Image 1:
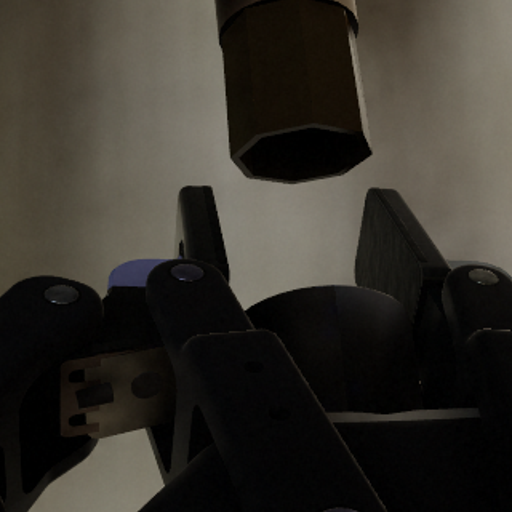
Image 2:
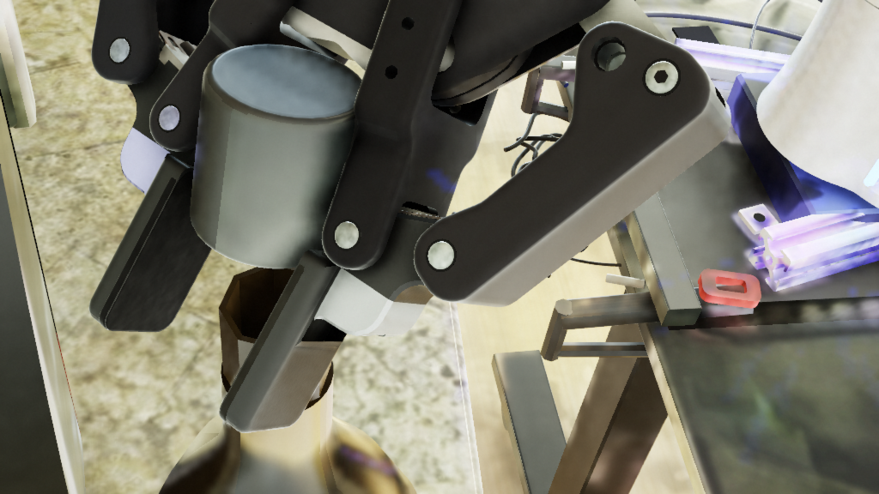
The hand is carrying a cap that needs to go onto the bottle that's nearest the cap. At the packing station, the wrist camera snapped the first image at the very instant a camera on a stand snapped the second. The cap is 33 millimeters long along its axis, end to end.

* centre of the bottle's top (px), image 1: [302, 156]
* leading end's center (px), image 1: [318, 326]
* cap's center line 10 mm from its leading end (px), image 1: [323, 380]
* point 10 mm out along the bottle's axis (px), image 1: [307, 209]
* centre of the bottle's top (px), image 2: [277, 304]
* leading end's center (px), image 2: [267, 224]
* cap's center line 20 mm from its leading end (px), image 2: [280, 140]
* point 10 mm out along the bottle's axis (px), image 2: [276, 275]
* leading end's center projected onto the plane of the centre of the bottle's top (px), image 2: [269, 316]
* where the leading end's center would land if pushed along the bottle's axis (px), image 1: [304, 164]
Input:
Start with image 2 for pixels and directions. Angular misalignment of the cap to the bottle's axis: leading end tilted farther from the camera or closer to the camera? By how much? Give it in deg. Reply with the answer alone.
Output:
12° closer
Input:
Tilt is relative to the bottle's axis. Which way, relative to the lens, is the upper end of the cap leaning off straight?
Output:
Away from the lens
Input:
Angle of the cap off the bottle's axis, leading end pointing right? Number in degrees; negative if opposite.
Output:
-8
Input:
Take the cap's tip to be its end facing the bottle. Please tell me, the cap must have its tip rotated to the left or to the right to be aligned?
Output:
To the right.
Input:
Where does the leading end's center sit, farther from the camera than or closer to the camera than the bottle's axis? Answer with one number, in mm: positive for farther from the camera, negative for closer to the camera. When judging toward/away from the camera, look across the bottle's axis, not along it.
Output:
-3.2
